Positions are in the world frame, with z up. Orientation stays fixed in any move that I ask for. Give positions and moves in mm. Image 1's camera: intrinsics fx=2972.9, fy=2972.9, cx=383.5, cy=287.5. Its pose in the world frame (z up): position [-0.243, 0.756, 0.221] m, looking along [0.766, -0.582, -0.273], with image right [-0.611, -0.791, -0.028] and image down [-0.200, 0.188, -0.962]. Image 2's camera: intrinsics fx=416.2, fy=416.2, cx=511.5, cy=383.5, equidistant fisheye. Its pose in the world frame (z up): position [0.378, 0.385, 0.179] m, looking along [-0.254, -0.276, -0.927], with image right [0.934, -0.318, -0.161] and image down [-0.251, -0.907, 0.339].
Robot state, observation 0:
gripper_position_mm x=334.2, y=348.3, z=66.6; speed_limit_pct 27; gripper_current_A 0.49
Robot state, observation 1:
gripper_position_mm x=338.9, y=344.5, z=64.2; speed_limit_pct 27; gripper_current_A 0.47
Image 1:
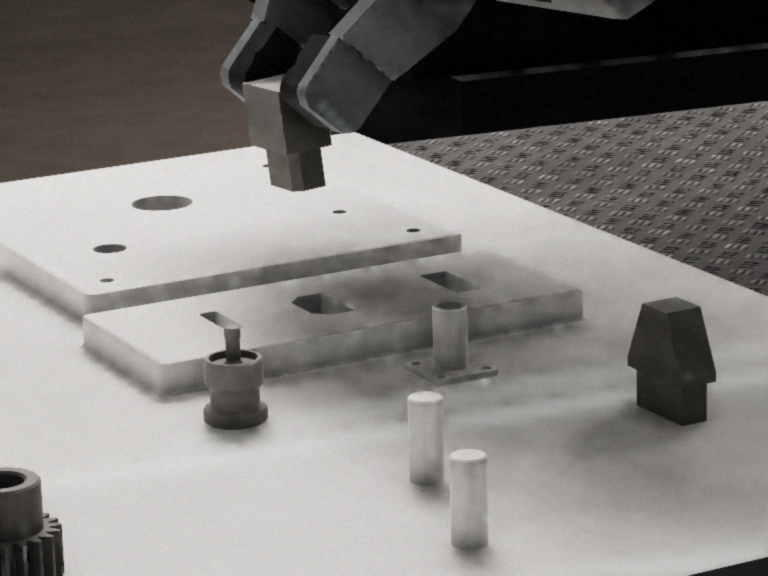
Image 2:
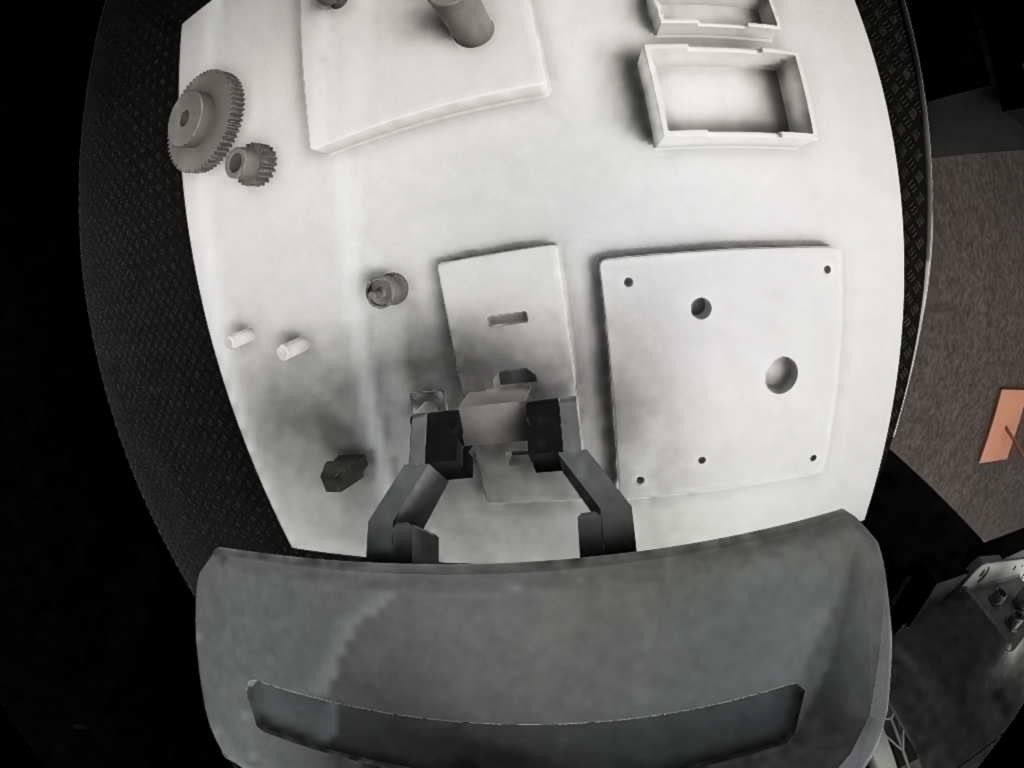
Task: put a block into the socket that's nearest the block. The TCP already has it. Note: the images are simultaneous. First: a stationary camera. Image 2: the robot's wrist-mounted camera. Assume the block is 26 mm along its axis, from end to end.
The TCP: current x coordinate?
338.9
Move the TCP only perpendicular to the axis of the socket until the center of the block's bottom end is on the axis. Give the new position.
x=336.0, y=340.7, z=64.2
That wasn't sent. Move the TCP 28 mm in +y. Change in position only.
x=0.0, y=28.0, z=0.0
